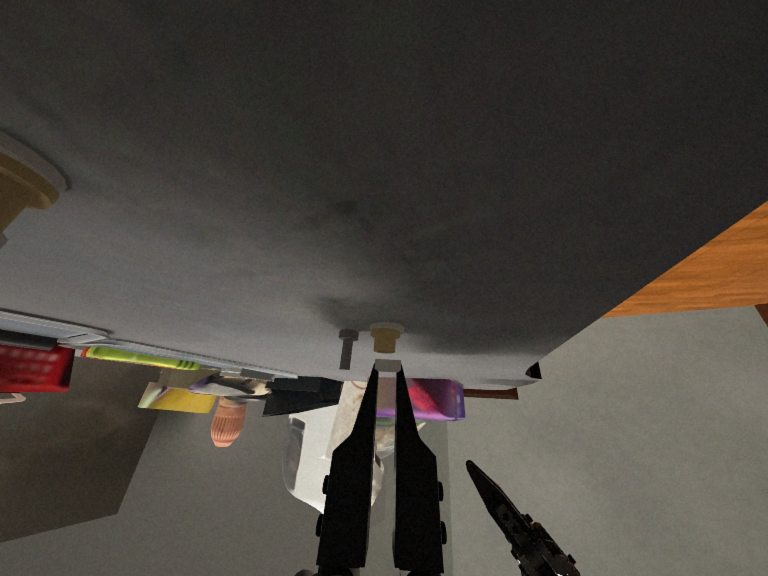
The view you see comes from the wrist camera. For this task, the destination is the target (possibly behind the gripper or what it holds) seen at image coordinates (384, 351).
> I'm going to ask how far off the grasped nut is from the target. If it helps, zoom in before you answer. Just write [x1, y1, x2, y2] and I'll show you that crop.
[340, 310, 440, 410]
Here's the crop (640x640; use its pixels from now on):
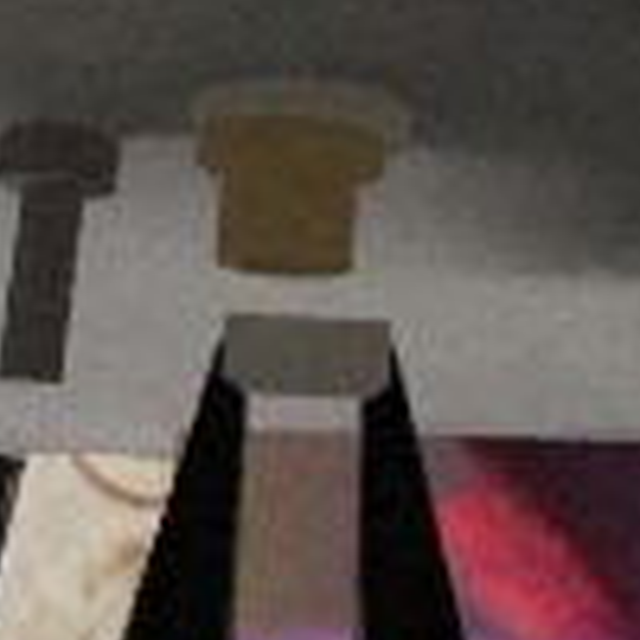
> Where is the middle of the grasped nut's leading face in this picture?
(307, 318)
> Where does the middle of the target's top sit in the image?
(284, 265)
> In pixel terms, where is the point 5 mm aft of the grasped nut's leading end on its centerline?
(304, 394)
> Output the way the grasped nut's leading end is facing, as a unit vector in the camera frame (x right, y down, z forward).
[0.05, -0.95, 0.30]
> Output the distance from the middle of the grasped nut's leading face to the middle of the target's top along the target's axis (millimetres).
3 mm
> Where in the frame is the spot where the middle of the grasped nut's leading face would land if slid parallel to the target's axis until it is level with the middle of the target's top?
(310, 267)
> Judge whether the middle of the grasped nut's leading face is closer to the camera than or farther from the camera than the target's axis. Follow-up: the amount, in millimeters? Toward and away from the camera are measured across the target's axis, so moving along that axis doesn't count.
Can't tell exactly from this view: probably between 4 mm closer and 7 mm farther. A closer look or another angle would help.
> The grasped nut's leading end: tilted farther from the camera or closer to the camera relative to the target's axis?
closer
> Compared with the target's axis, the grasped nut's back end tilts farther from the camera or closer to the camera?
farther
